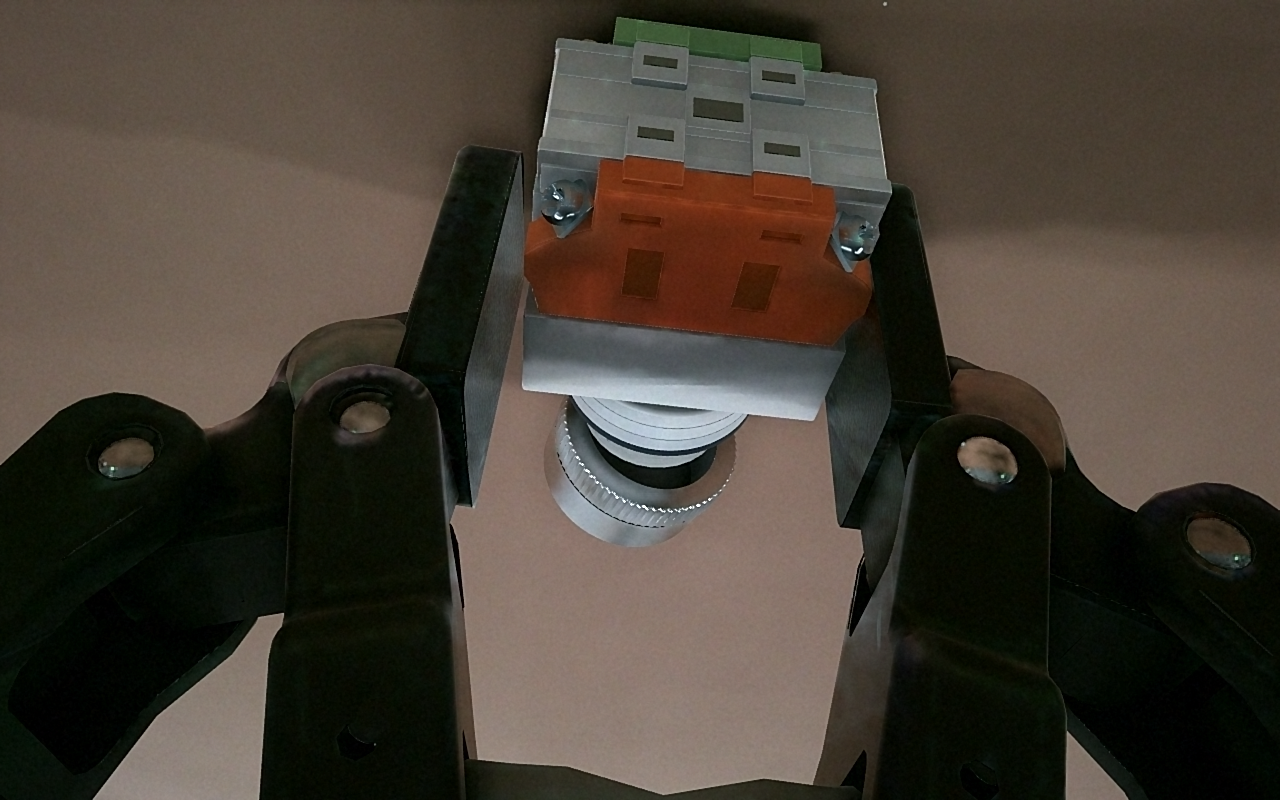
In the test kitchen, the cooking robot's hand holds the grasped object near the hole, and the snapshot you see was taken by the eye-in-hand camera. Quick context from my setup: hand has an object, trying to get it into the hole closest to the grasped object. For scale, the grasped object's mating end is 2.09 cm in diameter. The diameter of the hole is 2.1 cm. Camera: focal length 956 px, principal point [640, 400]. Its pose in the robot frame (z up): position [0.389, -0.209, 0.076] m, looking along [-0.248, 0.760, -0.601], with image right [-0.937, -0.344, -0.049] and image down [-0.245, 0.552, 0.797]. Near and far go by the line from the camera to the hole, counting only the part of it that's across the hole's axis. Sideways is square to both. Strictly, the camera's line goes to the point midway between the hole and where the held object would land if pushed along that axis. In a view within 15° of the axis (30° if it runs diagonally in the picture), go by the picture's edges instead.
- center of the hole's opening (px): [653, 427]
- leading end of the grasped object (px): [653, 409]
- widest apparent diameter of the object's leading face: 140 px
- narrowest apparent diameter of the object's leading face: 114 px
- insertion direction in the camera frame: [-0.34, 0.54, 0.77]
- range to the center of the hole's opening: 14.7 cm
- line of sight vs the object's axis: 35.1°
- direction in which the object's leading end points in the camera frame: [-0.11, 0.57, 0.81]
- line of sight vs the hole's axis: 38.5°
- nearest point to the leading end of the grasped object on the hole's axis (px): [663, 412]
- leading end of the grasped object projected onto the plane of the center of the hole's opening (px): [642, 424]

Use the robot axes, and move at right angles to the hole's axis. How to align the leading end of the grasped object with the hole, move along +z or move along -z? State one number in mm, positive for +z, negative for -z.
0.2

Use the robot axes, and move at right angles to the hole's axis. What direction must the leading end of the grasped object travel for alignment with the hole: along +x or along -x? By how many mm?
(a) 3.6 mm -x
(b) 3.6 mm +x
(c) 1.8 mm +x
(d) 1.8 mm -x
d

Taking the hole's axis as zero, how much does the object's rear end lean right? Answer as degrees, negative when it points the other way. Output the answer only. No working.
-12.1

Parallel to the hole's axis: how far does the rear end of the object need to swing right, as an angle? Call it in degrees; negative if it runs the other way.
12.1

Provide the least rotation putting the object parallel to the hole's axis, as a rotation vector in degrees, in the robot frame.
[1, 0, -14]

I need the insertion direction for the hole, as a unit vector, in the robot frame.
[0.00, 1.00, -0.02]

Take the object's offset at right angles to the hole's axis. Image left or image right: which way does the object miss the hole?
Image left
